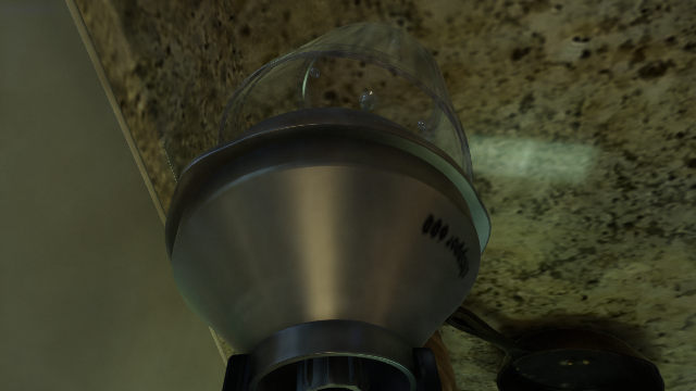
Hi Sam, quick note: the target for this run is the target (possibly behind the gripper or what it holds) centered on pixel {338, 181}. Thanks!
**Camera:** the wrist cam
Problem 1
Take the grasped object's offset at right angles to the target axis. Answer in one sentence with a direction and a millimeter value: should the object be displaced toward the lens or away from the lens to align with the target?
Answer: It should be displaced 7.8 mm toward the lens.
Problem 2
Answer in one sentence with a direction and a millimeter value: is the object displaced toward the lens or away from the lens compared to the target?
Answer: It is displaced 7.8 mm away from the lens.
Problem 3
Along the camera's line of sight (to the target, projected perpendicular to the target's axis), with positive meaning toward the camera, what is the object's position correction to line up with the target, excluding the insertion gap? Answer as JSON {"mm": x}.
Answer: {"mm": 7.8}
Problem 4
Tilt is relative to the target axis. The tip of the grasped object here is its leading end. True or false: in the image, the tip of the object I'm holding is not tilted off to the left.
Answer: False
